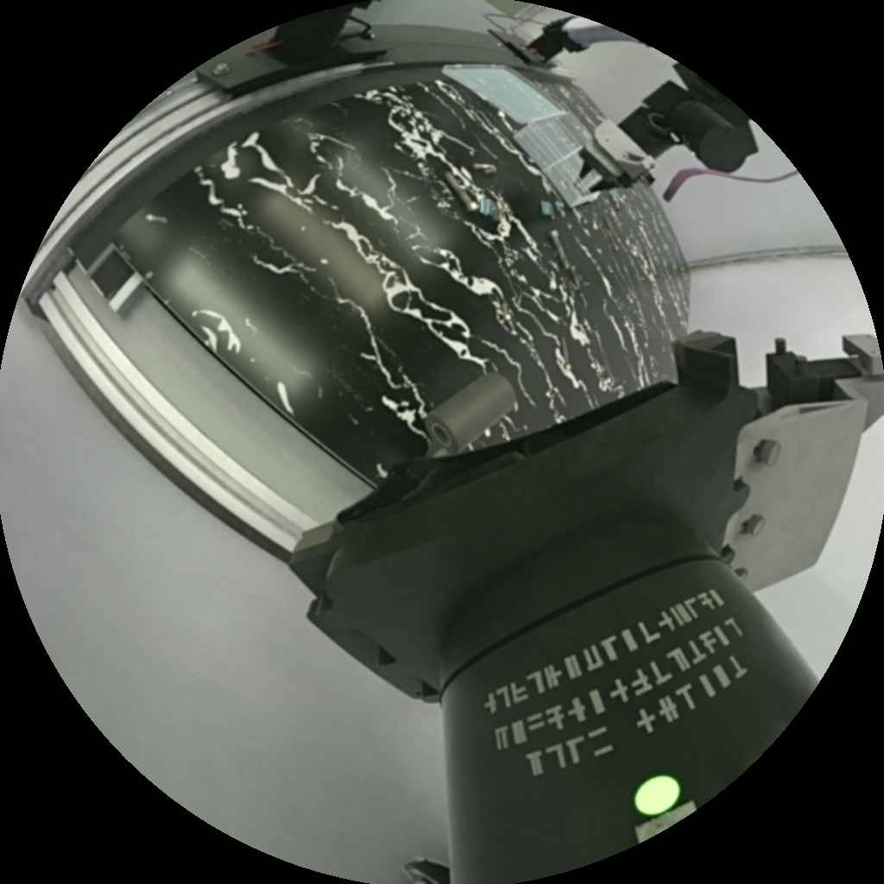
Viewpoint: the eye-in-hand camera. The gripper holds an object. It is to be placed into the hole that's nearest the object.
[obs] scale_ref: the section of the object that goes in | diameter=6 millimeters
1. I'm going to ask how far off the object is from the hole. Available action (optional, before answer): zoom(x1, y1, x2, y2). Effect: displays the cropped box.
zoom(400, 390, 500, 490)
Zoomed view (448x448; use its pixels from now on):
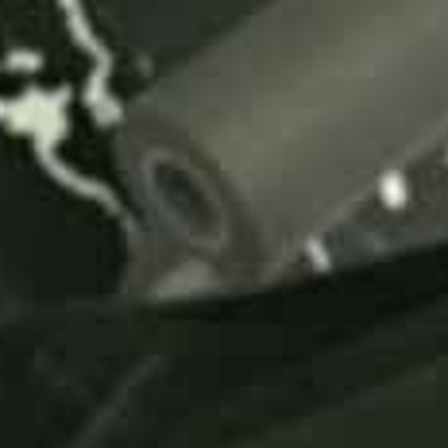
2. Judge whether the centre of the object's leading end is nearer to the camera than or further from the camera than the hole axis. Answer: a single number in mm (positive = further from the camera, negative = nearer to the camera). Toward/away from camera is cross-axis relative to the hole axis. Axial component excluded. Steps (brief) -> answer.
Leading end at (208, 277), hole at (185, 200)
Gap along the axis ≈ 4.5 mm
Pushed straight in, it lands at (236, 254)
Its miss has a component of 7.7 px nearer to the camera
Scale that way ≈ 3.62 px/mm
Offset = 7.7 / 3.62 = 2.1 mm
Answer: -2.1
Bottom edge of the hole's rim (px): (216, 241)
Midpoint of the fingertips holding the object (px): (94, 371)
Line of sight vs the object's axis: 67°
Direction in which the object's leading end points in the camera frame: [0.72, -0.57, 0.40]
